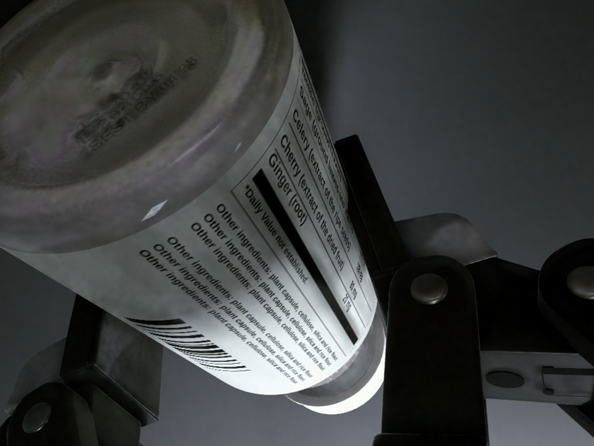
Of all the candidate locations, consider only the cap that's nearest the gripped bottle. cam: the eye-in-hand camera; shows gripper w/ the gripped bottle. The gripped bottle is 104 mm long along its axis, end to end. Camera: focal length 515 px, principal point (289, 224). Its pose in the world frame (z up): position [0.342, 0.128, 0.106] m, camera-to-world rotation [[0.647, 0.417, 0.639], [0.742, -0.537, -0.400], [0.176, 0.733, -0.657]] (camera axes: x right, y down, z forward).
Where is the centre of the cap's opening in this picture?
(323, 343)

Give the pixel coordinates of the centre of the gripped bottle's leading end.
(305, 326)

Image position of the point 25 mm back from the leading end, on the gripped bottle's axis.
(280, 294)

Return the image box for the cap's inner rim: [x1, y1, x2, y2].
[274, 295, 375, 396]

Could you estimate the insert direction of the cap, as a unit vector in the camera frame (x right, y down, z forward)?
[0.37, 0.57, 0.73]

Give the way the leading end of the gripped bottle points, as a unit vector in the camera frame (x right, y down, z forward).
[0.28, 0.48, 0.83]

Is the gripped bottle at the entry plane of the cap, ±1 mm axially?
No

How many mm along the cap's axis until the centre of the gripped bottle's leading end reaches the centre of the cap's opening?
22.8 mm

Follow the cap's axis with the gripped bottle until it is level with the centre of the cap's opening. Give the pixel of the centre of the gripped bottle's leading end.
(330, 355)

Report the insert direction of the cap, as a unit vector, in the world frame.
[0.95, -0.32, 0.00]

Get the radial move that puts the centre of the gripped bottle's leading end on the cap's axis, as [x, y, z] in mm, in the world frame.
[-0.4, -1.2, -5.0]

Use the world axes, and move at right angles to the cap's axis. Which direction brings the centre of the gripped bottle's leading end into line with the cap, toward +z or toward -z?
-z

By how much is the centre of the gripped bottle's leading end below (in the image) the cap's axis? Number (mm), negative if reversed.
4.6

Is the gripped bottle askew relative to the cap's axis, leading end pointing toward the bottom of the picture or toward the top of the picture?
Up

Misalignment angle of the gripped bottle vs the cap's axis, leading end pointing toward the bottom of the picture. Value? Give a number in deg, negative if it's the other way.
-7

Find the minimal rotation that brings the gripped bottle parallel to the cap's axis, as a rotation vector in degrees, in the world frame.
[-3, -8, 4]

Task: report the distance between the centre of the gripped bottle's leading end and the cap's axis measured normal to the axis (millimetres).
5.1

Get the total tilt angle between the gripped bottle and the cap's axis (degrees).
9
